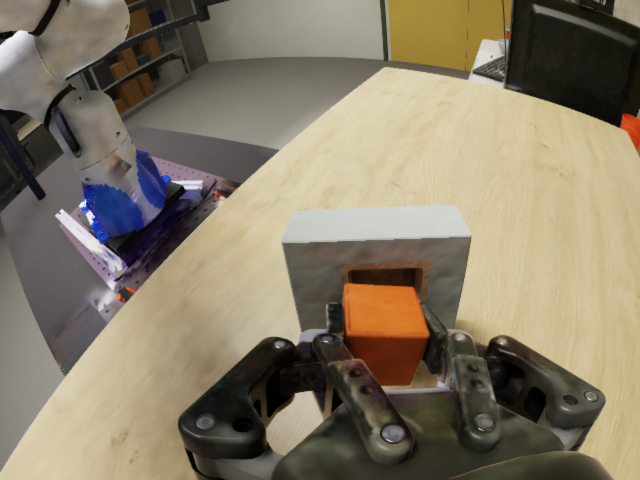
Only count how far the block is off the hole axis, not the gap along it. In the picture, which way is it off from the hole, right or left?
left
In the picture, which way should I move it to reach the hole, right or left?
right
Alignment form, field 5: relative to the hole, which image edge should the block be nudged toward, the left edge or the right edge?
Right edge
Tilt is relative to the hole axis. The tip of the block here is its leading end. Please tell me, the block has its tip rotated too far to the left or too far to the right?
Too far to the left.
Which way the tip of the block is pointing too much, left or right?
It points too much to the left.
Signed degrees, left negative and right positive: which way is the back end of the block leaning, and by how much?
+5°
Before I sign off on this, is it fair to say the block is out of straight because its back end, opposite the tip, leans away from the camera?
No
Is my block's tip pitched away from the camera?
Yes.
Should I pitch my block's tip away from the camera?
No.
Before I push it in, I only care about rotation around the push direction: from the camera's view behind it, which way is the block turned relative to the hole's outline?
Clockwise
